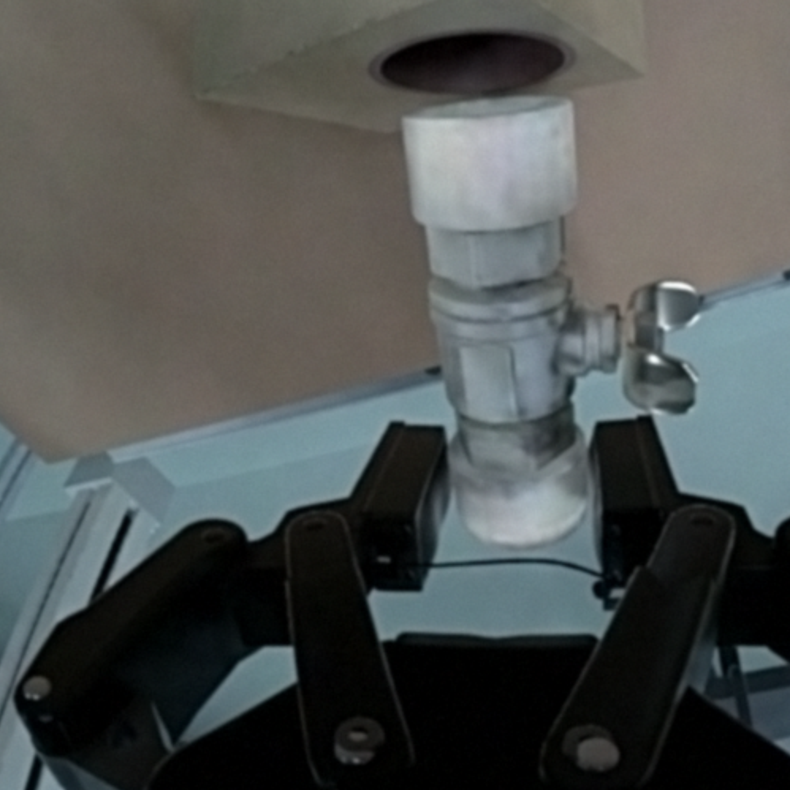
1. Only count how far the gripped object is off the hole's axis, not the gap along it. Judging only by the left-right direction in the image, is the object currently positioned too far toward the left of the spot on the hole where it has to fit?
No
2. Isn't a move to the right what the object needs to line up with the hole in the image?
No
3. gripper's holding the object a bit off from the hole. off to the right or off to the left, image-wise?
to the right
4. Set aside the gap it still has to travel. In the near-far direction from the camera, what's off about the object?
It's too far from the camera.
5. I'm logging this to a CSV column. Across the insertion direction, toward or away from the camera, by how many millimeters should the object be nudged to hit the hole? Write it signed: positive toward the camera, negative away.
3.7
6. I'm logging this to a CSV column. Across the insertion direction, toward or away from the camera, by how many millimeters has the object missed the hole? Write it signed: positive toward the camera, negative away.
-3.7
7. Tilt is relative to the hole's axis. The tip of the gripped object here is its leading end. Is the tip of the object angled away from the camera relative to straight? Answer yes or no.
no
